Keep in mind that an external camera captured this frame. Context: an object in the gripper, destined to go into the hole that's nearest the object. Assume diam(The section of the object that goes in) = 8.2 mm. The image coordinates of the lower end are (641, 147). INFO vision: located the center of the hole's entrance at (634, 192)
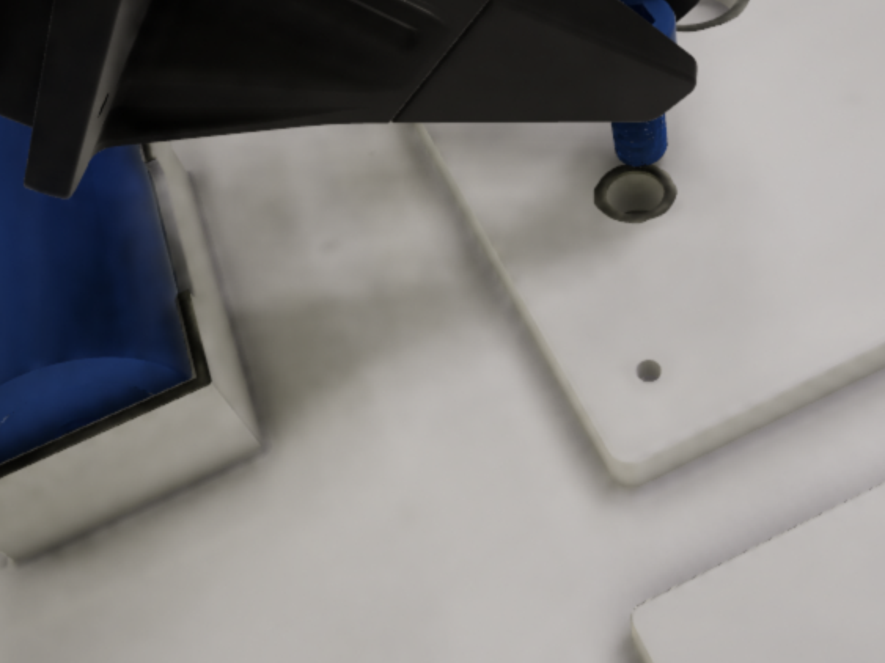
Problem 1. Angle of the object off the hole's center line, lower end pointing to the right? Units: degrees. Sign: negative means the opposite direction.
2
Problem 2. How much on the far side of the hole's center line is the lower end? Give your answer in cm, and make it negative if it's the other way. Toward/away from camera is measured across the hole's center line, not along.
0.73
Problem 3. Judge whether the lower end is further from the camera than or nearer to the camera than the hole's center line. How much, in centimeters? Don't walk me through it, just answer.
0.73 cm further
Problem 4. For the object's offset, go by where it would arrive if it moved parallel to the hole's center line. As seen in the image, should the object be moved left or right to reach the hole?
Left
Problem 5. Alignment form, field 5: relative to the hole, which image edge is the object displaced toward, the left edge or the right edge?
Right edge
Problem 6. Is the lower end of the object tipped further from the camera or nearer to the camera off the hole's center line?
Further
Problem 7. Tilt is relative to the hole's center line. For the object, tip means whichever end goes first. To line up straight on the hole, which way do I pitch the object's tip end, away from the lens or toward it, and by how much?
Toward the lens, 6°
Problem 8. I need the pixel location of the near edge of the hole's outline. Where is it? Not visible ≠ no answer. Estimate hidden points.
(636, 214)
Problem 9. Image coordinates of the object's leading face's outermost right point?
(667, 144)
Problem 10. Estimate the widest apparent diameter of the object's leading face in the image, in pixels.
53
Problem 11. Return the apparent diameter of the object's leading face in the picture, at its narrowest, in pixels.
41
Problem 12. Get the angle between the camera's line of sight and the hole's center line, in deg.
41
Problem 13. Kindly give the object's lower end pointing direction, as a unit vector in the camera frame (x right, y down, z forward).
[0.22, 0.54, 0.81]
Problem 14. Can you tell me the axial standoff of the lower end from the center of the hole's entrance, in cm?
0.23
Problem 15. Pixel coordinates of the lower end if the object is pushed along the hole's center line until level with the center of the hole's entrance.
(641, 156)
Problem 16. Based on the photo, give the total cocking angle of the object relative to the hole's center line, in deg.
7
